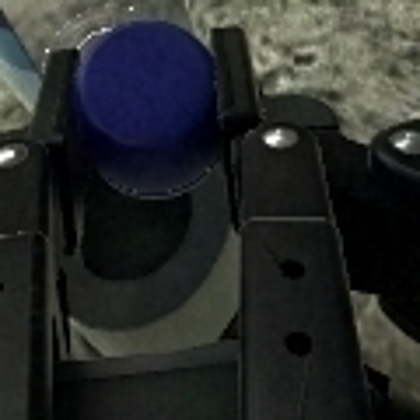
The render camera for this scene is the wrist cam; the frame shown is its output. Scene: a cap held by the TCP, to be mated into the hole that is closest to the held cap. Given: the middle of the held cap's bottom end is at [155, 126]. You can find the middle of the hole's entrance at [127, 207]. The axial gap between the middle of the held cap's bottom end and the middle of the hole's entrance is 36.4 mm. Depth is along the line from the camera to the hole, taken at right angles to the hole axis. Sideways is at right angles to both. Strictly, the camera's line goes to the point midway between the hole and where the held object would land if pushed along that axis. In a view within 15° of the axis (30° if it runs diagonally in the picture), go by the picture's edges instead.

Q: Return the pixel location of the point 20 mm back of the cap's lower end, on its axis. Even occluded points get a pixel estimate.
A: [151, 82]

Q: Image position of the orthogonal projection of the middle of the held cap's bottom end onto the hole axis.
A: [87, 138]

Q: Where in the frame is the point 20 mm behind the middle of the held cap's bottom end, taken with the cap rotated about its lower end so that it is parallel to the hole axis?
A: [133, 76]

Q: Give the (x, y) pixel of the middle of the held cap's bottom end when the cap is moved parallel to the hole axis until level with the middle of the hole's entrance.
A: [187, 198]

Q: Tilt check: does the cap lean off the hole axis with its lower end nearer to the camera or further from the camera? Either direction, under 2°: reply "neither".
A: Further

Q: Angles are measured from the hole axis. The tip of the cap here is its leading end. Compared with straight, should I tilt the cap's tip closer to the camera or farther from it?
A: Closer to the camera.

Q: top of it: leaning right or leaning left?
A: right

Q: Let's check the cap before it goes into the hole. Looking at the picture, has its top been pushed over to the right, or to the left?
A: Right

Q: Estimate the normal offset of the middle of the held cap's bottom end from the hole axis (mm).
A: 15.1 mm
